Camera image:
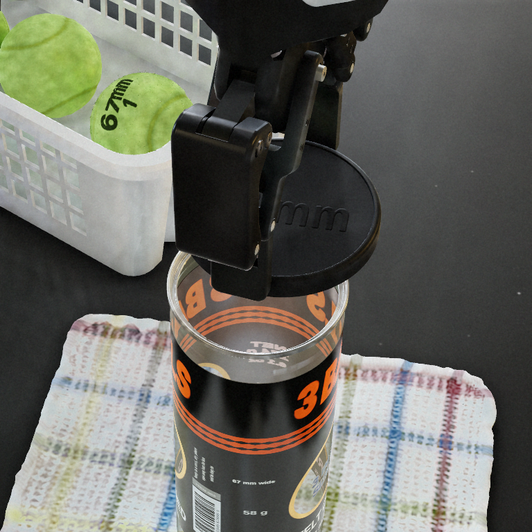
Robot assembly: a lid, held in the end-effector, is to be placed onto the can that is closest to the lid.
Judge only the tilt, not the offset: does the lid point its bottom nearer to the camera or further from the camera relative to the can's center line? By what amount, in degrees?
Nearer, 0.4°
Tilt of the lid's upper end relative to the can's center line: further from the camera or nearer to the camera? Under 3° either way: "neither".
neither
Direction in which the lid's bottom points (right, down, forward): [-0.02, 0.66, 0.75]
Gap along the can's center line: 33.2 mm
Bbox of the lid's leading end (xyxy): [180, 152, 379, 297]
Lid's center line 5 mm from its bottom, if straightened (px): [280, 213]
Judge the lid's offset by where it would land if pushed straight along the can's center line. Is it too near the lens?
No
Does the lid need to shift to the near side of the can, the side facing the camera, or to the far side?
near
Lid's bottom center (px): [280, 222]
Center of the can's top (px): [258, 283]
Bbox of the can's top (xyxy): [167, 216, 349, 355]
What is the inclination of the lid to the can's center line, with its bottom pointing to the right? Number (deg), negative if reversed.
0.3
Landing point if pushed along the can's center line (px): [277, 276]
